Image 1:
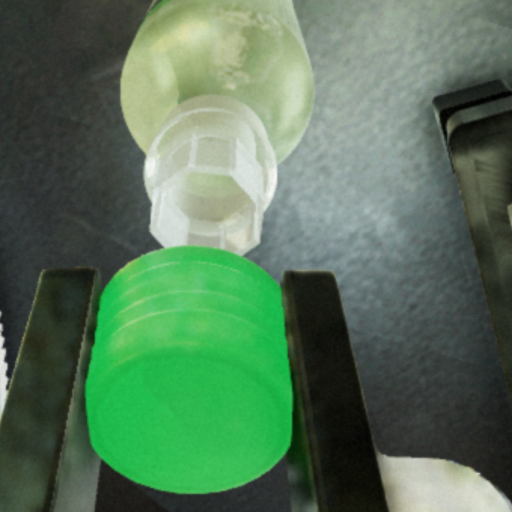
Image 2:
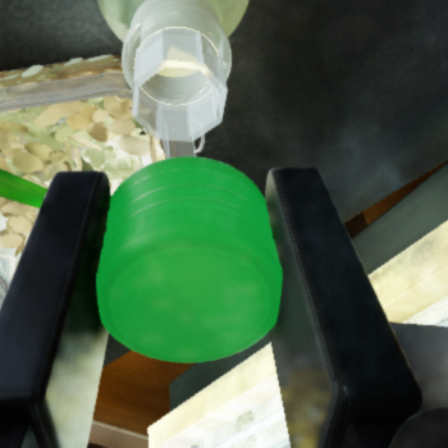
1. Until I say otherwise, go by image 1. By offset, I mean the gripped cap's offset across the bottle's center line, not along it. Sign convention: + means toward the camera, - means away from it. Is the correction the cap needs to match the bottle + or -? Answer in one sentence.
The correction is -.
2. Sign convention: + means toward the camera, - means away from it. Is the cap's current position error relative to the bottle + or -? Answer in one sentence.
The error is +.
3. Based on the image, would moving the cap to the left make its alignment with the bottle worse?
Yes
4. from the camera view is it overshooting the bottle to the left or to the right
to the left
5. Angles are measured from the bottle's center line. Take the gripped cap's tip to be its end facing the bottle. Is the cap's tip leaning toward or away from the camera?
It's leaning toward the camera.
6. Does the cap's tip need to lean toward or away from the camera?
It needs to lean away from the camera.
